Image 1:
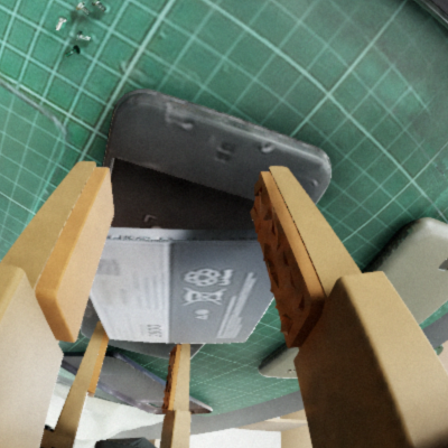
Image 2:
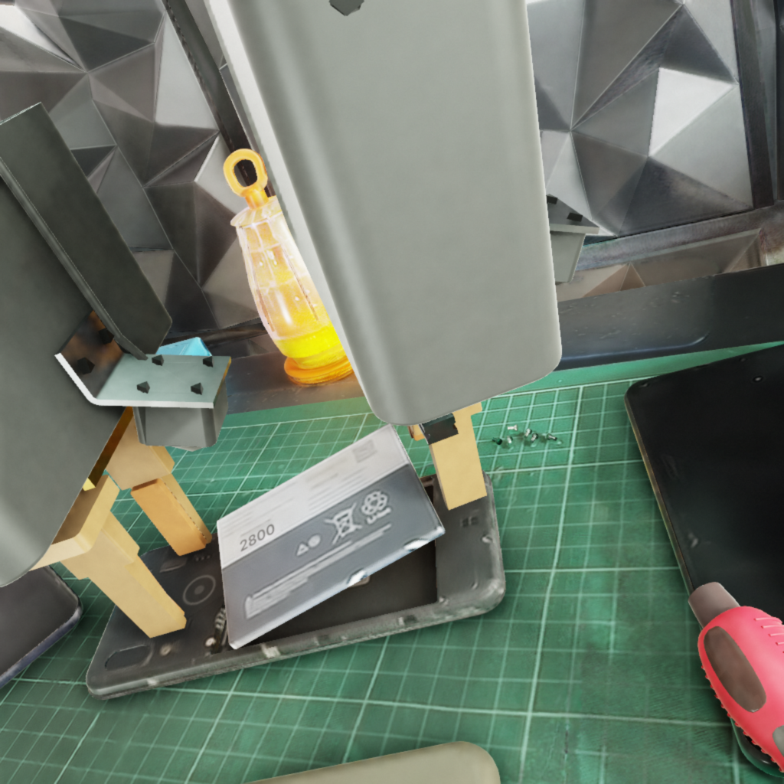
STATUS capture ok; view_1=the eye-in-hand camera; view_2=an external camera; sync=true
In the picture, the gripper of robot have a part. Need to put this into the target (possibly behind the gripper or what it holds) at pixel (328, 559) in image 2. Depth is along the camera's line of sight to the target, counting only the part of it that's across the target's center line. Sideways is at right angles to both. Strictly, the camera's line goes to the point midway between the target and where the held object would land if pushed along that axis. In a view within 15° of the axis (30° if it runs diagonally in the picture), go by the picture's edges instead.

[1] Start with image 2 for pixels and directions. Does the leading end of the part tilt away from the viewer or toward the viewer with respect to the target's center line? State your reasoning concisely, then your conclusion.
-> If it were straight, the part would be seen about 53° from end-on
It's seen about 49° from end-on
Its back end leans 53 - 49 = 4° toward the viewer, so its leading end points away from the viewer
=> Away

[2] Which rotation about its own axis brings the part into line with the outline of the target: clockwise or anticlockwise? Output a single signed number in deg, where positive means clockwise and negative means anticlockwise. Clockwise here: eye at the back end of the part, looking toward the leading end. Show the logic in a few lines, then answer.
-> Across its leading end, its midline runs from [227, 583] to [420, 474]
Matched to the target, that would run from [228, 562] to [425, 494]
So it's rolled about 14° anticlockwise
=> 14

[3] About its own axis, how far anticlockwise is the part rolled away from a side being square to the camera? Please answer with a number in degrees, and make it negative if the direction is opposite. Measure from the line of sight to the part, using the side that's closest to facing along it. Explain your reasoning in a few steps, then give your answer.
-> Across its leading end, its midline runs from [227, 583] to [420, 474]
Square to the camera, that would run from [233, 605] to [407, 457]
So it's rolled about 17° clockwise
=> -17

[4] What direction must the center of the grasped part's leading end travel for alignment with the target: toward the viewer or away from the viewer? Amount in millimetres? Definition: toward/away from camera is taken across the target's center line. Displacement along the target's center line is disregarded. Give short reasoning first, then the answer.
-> Image 2: leading end at [322, 529], target at [328, 559]
Image 1: leading end at [180, 298], target at [175, 268]
Let g be the gap along the axis, d the offset away from image 2's camera, and s the offset to the right in image 2
s ≈ 3.5 mm
In image 2 it looks 9.8 mm out along the axis: 0.77 g + 0.63 d - 0.01 s = 9.8
In image 1 it looks 3.2 mm across the axis (right is positive): -0.97 d - 0.24 s = 3.2
Solving: g = 16.2 mm, d = -4.2 mm
=> 4.2 mm away

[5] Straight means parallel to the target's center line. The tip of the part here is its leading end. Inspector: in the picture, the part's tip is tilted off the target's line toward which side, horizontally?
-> Right

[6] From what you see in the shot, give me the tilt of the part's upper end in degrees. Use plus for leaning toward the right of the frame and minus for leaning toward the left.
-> -8°
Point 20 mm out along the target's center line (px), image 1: [168, 313]
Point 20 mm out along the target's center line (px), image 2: [305, 520]
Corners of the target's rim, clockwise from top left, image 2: [242, 527], [433, 475], [438, 602], [208, 656]
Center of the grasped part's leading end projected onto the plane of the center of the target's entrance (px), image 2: [340, 561]
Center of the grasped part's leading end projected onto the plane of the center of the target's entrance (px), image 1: [185, 262]
